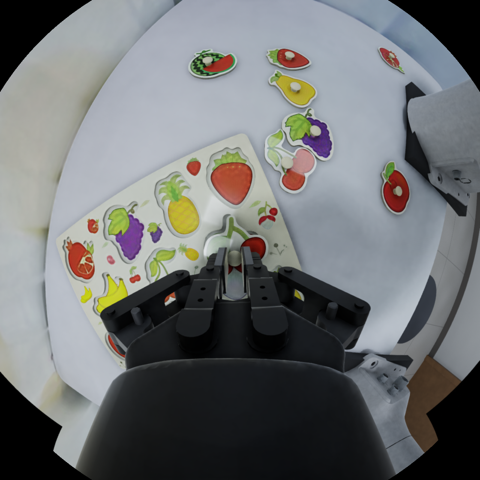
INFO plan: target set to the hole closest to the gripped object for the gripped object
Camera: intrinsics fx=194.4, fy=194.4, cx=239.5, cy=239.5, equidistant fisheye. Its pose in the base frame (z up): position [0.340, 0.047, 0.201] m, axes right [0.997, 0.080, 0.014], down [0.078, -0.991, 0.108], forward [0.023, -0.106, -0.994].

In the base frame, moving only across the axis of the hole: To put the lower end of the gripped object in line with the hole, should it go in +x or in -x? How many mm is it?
3.9 mm -x
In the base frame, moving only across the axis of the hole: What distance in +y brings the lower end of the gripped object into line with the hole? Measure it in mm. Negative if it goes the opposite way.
0.5
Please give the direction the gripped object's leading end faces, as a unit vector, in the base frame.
[0.01, -0.09, -1.00]
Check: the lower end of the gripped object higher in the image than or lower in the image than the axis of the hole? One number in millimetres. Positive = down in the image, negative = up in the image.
0.8
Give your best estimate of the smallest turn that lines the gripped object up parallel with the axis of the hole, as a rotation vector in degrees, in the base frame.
[5, 1, 0]
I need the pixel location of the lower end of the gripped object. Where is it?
[233, 260]
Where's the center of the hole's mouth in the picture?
[229, 254]
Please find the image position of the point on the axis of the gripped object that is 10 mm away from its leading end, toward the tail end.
[232, 261]
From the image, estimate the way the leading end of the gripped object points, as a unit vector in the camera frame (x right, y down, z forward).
[-0.01, -0.02, 1.00]
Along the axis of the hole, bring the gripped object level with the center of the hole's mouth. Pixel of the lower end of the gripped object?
[233, 254]
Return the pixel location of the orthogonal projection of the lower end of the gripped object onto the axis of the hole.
[228, 259]
